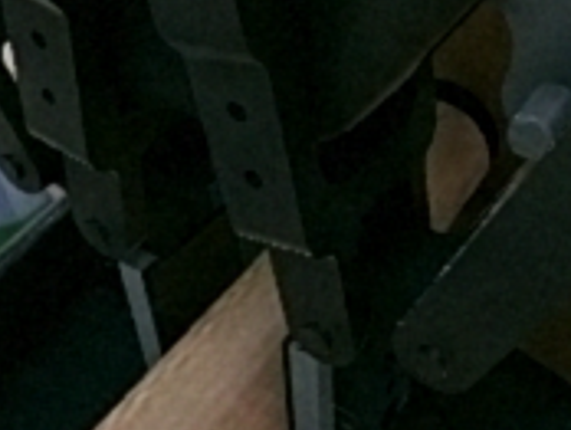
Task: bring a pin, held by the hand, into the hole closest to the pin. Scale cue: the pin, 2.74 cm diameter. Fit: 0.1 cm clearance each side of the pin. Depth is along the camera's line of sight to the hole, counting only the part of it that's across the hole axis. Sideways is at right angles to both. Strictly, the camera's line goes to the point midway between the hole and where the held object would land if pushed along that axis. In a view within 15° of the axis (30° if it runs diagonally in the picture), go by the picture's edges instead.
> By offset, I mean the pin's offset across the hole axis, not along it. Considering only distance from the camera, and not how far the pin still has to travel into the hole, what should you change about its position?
Move it closer to the camera
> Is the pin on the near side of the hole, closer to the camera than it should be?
No
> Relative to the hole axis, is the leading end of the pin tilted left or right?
left
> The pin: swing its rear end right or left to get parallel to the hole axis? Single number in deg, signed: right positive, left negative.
-3
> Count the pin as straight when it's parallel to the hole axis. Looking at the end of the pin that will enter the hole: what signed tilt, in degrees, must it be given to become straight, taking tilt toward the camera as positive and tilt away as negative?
-3°
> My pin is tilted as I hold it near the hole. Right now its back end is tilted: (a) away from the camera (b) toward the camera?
a
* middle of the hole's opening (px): (446, 130)
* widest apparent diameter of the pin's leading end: 107 px
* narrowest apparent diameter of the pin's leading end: 75 px
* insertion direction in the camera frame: [0.49, -0.48, 0.73]
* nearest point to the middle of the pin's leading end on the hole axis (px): (443, 133)
